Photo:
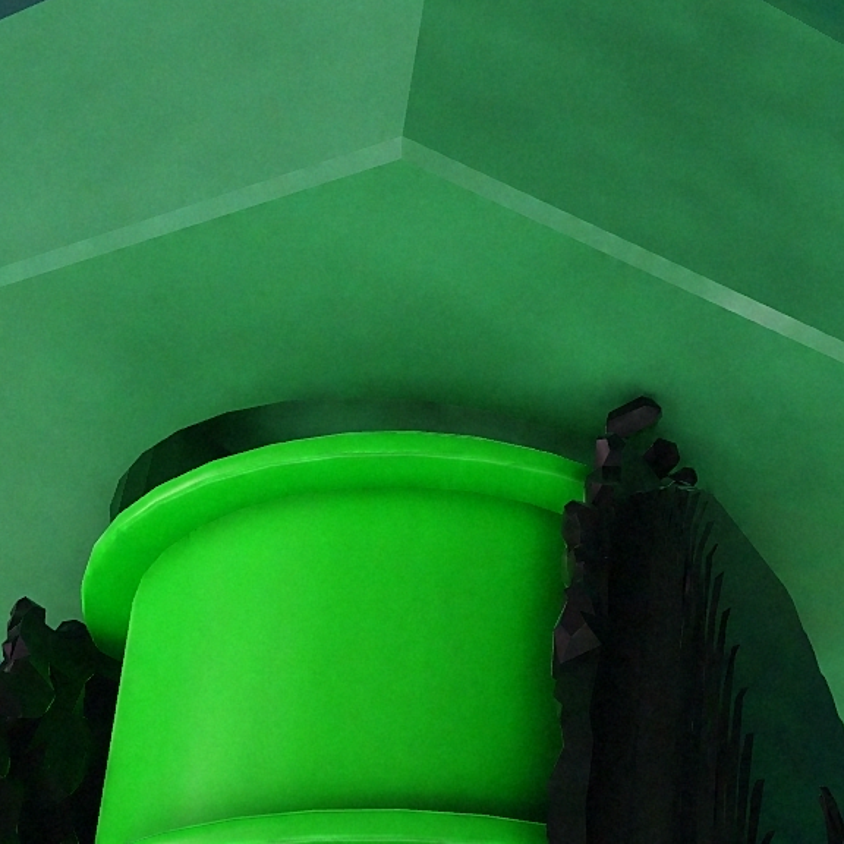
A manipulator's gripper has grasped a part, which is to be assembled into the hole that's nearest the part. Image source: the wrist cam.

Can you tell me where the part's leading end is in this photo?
(407, 591)

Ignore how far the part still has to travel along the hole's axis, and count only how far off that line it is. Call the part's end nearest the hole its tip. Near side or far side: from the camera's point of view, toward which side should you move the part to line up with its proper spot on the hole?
Far side

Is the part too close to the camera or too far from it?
Too close

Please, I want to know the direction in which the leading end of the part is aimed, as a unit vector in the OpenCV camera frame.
[0.02, -0.76, 0.65]

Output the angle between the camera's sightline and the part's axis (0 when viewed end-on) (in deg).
60°

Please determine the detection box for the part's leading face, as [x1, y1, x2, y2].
[91, 408, 721, 727]

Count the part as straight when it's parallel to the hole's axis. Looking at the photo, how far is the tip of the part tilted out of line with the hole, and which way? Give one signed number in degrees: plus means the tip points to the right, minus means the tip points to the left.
-5°

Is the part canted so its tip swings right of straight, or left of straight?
Left

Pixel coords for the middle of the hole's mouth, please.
(414, 569)

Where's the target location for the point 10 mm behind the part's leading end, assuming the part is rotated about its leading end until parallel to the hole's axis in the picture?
(384, 768)

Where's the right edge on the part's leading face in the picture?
(716, 607)

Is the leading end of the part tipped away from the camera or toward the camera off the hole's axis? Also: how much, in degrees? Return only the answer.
away, 3°

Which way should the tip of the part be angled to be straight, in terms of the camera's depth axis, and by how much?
Toward the camera, 3°

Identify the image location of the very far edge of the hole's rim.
(398, 693)

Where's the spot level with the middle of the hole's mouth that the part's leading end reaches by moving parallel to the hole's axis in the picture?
(414, 530)
